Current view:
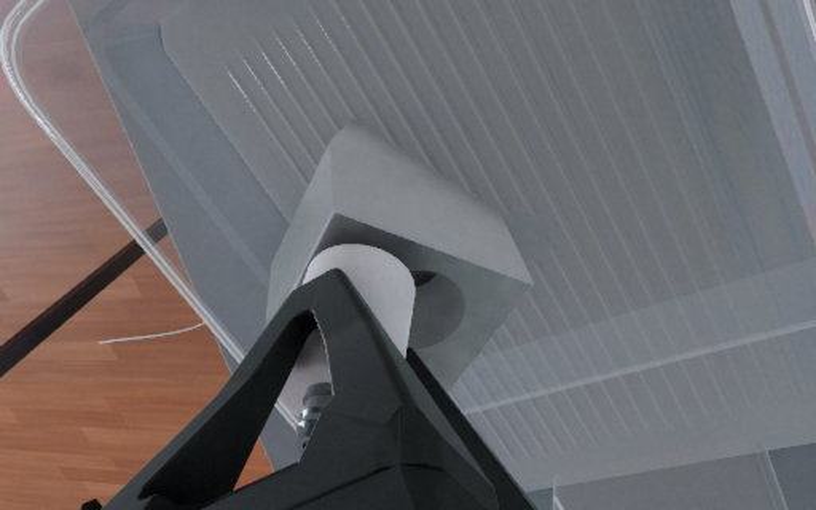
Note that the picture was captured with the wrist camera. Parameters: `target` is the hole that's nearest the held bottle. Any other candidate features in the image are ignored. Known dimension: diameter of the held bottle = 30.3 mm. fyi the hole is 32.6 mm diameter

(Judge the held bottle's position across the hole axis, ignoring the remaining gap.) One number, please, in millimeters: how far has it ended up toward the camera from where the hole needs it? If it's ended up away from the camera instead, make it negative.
+19.5 mm
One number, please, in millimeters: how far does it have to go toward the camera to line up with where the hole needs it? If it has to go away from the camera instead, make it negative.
-19.5 mm
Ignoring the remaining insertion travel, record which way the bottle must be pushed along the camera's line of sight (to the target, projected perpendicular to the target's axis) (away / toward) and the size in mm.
Away, 19.5 mm
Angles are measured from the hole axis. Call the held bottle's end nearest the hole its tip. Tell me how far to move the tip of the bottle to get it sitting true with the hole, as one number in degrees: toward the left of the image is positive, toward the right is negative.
15°
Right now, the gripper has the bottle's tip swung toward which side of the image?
Right
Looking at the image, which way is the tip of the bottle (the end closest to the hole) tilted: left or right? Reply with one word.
right
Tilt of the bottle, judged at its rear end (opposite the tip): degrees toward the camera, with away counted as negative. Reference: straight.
-6°
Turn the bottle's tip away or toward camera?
away
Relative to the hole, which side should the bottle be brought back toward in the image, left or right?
Right
